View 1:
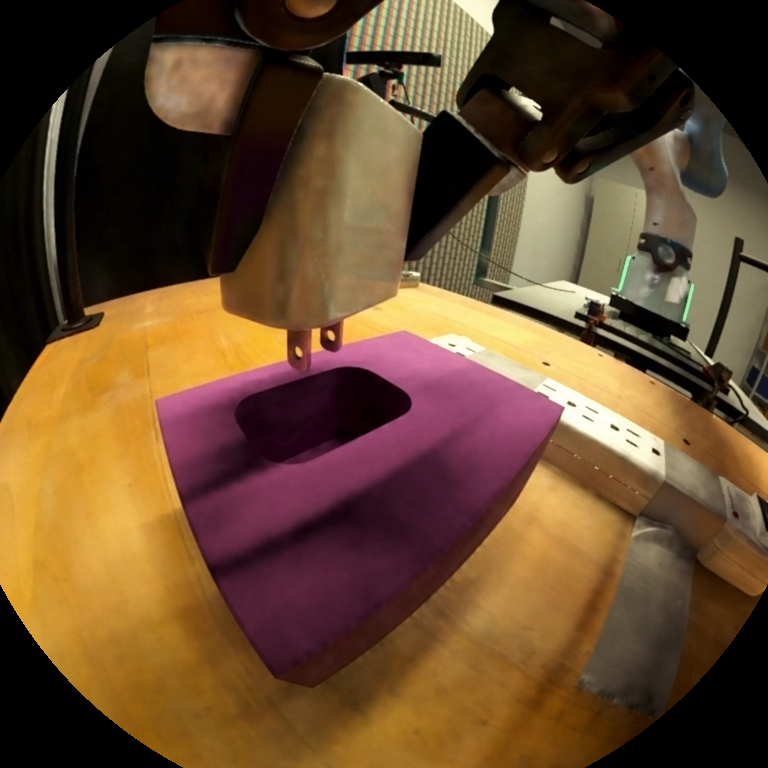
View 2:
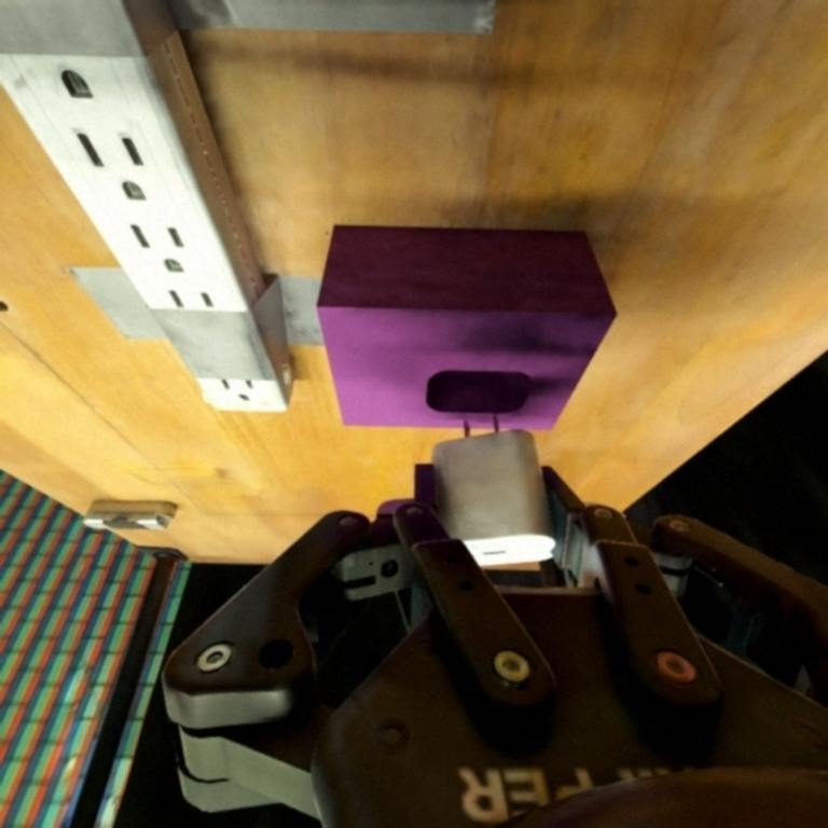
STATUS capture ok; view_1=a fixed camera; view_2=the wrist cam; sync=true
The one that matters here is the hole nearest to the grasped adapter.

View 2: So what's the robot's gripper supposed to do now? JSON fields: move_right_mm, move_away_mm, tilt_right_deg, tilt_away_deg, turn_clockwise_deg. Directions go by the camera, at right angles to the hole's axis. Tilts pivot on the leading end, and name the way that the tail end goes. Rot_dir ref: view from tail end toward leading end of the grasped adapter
{"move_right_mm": -0.3, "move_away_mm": -3.2, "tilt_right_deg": 0, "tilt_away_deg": 2, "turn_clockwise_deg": 20}
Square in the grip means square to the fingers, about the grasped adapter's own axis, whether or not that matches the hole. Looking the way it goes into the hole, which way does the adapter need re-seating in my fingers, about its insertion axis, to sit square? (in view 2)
Clockwise
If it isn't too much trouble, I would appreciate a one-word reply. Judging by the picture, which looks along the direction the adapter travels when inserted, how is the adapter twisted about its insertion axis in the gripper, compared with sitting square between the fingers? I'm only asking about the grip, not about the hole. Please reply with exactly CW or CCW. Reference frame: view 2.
CCW
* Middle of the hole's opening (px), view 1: (325, 404)
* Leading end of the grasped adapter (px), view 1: (315, 359)
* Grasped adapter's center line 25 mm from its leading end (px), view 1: (320, 257)
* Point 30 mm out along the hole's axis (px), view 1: (327, 290)
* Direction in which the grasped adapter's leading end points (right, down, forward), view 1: [-0.13, 0.85, 0.52]
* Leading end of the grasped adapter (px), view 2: (480, 420)
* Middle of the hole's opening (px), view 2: (477, 393)
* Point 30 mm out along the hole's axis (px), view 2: (483, 452)
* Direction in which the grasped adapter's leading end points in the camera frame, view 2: [0.02, -0.81, 0.59]
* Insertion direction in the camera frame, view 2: [0.01, -0.83, 0.56]
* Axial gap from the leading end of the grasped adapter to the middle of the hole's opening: 12.2 mm
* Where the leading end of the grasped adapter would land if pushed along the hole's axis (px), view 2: (478, 397)
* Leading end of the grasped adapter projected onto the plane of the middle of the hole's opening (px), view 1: (316, 399)
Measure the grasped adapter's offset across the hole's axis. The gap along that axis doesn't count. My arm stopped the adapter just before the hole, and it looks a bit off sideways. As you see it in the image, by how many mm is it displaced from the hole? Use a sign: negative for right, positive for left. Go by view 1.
+2.4 mm
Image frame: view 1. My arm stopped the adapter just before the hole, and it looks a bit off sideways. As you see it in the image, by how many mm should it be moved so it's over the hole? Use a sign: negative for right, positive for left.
-2.4 mm
